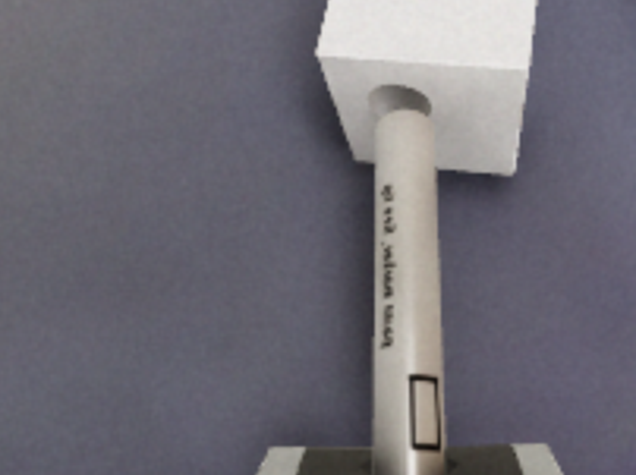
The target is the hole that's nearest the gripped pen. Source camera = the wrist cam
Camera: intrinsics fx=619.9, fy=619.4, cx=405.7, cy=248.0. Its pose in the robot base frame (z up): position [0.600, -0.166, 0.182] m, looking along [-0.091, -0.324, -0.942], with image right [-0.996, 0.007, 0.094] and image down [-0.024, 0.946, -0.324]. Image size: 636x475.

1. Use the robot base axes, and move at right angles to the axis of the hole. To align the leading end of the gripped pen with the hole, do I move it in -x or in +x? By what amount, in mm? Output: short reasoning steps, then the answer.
Move right ≈ -1.8 mm, along [-0.99, 0.16, -0.01]
Move away from the camera ≈ 2.2 mm, along [0.01, 0.00, -1.00]
x: -1.8 × -0.99 + 2.2 × 0.01 = 1.8 mm
Answer: 1.8 mm +x
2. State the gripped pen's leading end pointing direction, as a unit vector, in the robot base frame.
[-0.01, -0.99, -0.12]
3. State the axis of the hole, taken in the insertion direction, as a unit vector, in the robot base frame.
[-0.16, -0.99, 0.00]
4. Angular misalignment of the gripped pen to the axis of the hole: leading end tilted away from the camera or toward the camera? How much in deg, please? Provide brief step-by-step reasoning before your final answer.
If it were straight, the gripped pen would be seen about 59° from end-on
It's seen about 53° from end-on
Its rear end leans 59 - 53 = 6° toward the camera, so its leading end points away from the camera
Answer: 6° away
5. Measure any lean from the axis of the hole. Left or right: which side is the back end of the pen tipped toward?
Right
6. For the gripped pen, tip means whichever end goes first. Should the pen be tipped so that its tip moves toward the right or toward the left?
Its tip should move toward the right.
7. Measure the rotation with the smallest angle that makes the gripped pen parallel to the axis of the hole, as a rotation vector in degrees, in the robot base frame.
[-7, 1, -9]
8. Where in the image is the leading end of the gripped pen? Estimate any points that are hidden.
(405, 124)
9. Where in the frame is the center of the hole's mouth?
(399, 104)
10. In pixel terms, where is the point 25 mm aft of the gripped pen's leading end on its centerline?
(406, 244)
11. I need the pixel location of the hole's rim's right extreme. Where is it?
(431, 110)
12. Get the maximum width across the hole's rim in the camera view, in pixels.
66
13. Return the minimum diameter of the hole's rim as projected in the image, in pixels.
36
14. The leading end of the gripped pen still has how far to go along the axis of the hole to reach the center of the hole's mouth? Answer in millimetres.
5.5 mm
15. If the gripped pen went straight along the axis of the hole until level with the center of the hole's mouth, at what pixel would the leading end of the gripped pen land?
(409, 99)
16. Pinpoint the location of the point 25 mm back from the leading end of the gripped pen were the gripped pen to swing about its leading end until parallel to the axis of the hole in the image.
(382, 248)
